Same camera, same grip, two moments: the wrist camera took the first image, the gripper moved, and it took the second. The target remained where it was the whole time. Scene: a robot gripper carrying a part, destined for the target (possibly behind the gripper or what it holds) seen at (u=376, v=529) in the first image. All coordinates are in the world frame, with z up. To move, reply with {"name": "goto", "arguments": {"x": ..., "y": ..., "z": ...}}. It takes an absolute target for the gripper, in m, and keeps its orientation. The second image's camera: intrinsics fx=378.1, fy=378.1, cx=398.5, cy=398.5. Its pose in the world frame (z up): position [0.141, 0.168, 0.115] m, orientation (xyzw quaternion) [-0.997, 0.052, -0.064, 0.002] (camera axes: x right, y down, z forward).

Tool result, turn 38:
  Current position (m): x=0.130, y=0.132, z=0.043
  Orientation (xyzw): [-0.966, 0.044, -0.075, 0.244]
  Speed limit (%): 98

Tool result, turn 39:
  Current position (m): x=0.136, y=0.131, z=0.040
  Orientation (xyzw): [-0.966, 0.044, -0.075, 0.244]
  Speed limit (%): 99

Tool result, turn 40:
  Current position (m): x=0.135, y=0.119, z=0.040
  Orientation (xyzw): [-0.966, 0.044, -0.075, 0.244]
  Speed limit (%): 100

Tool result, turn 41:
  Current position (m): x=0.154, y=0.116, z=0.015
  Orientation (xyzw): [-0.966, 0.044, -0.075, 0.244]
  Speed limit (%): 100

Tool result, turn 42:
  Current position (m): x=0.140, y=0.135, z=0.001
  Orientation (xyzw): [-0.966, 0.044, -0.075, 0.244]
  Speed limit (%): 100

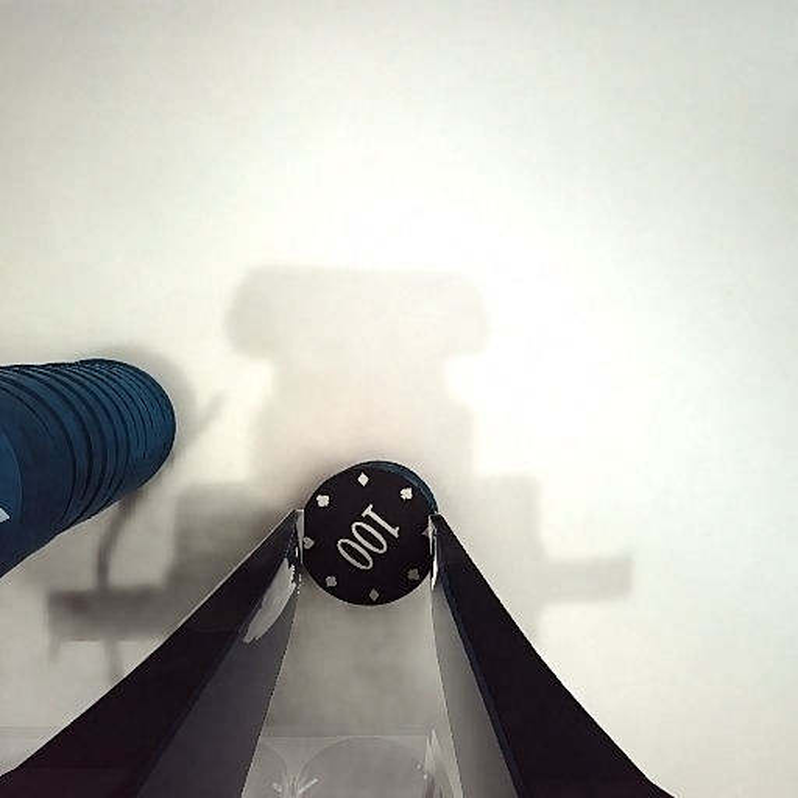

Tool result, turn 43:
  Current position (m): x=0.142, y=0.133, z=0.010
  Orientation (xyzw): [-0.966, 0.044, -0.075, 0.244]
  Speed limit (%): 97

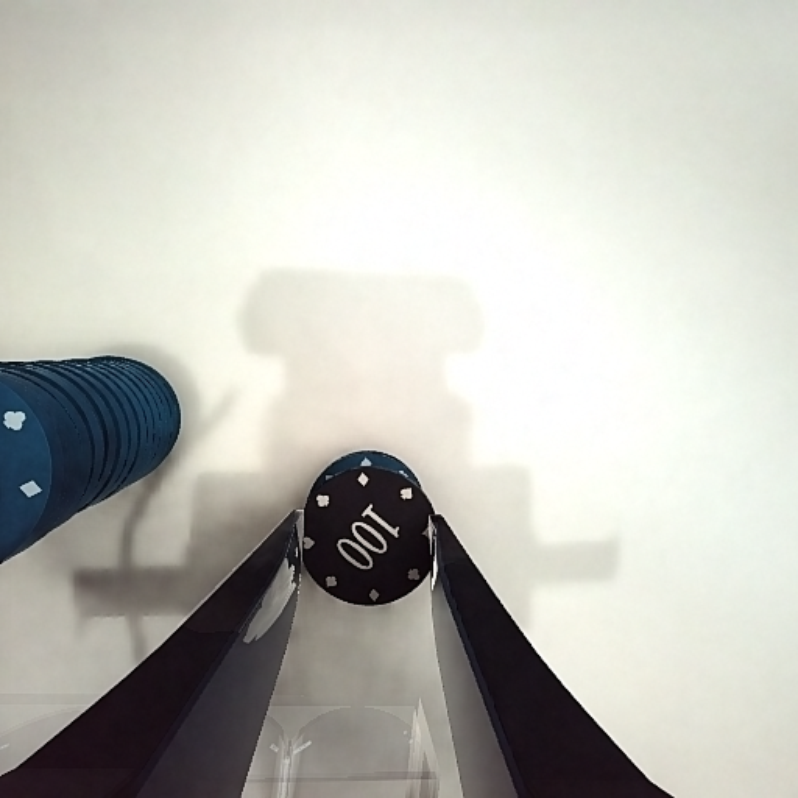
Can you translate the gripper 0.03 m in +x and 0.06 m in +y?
{"name": "goto", "arguments": {"x": 0.172, "y": 0.193, "z": 0.010}}
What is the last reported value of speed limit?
97%
